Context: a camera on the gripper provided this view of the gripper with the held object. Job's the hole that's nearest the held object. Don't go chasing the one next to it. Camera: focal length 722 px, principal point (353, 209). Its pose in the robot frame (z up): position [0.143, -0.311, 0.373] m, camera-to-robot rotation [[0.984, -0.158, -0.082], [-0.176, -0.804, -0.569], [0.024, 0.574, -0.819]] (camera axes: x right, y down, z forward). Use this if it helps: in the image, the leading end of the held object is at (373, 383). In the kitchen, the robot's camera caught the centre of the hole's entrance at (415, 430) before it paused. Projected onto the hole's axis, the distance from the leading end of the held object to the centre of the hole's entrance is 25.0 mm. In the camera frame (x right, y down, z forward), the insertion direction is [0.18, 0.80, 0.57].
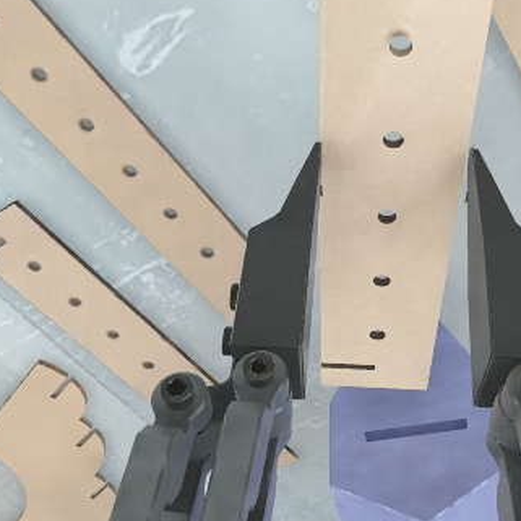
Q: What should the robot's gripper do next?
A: Tilt the held object's back end 10.6 degrees left and 9.1 degrees to the far side, pivoting on its leading end. Roll it 4.1 degrees counterclockwise, as seen from its back end. Move the held object 10.2 mm right and 2.2 mm to the near side. Then slide it straight in.

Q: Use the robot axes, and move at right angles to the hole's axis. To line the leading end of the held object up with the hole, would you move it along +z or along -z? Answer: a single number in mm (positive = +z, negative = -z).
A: 1.2

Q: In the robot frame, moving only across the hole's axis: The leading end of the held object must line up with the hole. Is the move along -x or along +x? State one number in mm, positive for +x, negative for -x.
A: 10.4

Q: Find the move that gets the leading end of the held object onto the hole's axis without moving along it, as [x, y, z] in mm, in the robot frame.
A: [10.4, 0.0, 1.2]

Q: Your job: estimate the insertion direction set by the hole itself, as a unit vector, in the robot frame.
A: [0.00, -1.00, 0.00]

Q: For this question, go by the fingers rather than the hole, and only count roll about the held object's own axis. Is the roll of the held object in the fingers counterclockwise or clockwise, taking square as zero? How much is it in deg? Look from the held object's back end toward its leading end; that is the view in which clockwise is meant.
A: 0.2 degrees clockwise

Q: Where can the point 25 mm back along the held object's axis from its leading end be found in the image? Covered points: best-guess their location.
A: (377, 336)

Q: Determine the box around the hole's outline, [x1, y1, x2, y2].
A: [364, 418, 468, 442]

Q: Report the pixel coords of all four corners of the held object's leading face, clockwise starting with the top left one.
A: (321, 377), (426, 382), (426, 390), (321, 385)

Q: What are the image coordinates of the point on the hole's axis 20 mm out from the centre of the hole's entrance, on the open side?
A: (407, 392)

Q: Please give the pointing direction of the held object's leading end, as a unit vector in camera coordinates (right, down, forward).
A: [-0.03, 0.73, 0.68]

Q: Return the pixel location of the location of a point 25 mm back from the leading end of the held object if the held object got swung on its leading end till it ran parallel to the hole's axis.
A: (360, 329)

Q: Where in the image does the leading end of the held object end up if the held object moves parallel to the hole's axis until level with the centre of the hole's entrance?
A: (385, 431)
